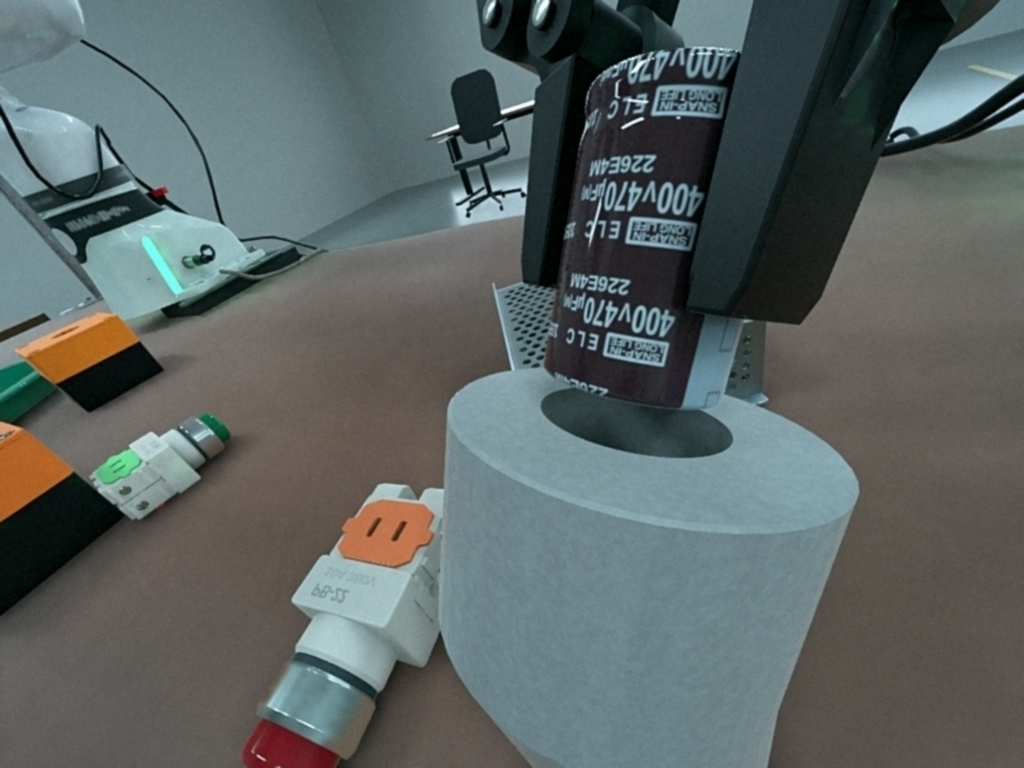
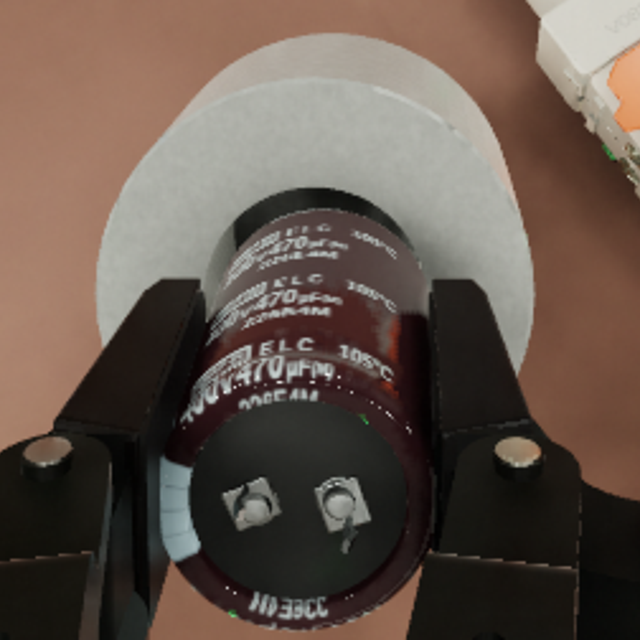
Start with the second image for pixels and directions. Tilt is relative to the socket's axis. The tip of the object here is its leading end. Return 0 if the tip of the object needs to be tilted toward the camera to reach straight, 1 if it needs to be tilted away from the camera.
1

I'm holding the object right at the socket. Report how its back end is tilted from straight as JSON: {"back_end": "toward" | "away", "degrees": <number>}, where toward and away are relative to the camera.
{"back_end": "away", "degrees": 4}

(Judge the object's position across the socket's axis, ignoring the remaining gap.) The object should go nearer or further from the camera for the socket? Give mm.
Further, 0.7 mm.

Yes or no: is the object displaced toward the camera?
Yes

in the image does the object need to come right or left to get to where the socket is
left

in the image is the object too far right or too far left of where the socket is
too far right

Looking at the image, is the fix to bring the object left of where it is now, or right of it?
The fix is to bring it left.
